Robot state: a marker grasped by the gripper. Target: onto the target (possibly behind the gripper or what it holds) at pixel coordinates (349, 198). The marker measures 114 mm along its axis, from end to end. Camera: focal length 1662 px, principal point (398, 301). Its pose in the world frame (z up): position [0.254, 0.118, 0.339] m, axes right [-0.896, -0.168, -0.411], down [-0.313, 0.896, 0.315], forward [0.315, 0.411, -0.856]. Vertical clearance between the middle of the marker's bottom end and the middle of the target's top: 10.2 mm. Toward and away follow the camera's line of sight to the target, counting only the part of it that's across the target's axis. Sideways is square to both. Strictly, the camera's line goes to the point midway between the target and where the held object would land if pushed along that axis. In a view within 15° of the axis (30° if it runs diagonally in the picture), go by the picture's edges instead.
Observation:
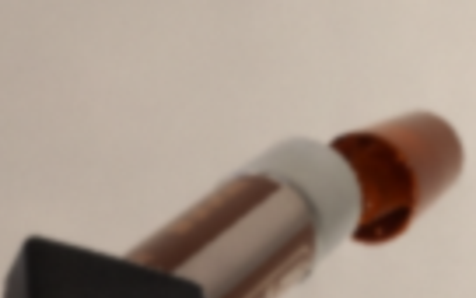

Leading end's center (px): (305, 195)
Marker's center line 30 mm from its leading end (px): (217, 267)
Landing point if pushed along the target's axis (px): (336, 177)
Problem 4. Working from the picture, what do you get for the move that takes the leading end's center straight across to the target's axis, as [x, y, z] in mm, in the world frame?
[-2.6, 2.6, 0.0]
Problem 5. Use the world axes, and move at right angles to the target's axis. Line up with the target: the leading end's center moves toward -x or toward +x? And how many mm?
-x, 2.6 mm
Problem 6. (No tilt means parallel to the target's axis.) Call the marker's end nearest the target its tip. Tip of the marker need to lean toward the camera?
Yes
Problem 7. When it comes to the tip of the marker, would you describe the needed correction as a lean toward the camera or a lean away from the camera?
Toward
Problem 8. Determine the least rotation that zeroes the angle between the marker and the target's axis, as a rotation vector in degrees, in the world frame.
[2, 5, 0]
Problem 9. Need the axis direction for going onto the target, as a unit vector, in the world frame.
[0.00, 0.00, -1.00]
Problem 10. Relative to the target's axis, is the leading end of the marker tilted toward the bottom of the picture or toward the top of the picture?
Up
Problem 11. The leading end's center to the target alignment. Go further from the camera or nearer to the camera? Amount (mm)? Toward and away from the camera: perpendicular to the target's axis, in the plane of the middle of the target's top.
Nearer, 0.1 mm
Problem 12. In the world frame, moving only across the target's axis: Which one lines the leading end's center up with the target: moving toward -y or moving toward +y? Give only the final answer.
+y
